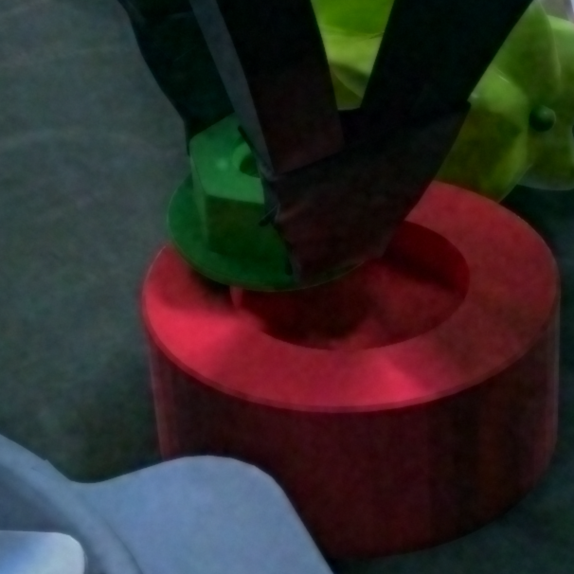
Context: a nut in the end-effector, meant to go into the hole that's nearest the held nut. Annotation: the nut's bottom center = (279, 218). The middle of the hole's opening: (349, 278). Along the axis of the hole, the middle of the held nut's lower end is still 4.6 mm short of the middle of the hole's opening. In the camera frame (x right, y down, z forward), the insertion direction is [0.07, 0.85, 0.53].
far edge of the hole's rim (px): (343, 215)
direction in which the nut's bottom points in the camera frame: [0.07, 0.76, 0.64]
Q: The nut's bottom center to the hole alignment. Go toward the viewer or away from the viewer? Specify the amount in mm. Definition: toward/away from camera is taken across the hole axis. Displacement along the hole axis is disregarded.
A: 11 mm toward
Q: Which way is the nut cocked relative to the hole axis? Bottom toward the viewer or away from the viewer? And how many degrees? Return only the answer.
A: 8° away
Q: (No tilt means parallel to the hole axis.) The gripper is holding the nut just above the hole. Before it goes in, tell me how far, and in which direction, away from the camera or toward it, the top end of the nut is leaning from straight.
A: 8 degrees, toward the camera
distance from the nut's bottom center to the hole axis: 15 mm
